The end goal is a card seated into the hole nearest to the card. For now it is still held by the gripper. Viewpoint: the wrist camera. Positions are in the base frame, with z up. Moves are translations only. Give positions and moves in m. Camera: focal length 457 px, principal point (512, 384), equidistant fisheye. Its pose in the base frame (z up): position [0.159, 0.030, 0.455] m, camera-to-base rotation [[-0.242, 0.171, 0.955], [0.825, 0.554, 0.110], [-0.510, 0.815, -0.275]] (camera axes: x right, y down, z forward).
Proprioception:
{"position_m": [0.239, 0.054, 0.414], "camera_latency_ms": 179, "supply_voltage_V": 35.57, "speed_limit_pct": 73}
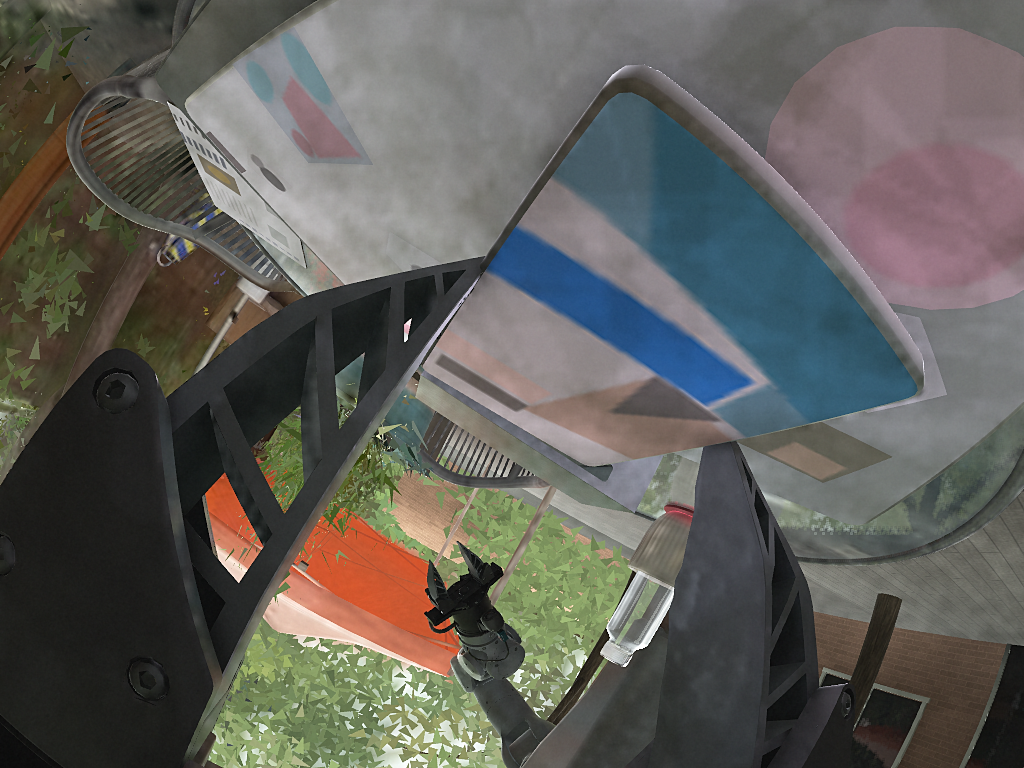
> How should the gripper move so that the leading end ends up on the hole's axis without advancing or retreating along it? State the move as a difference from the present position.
[0.000, 0.015, -0.005]
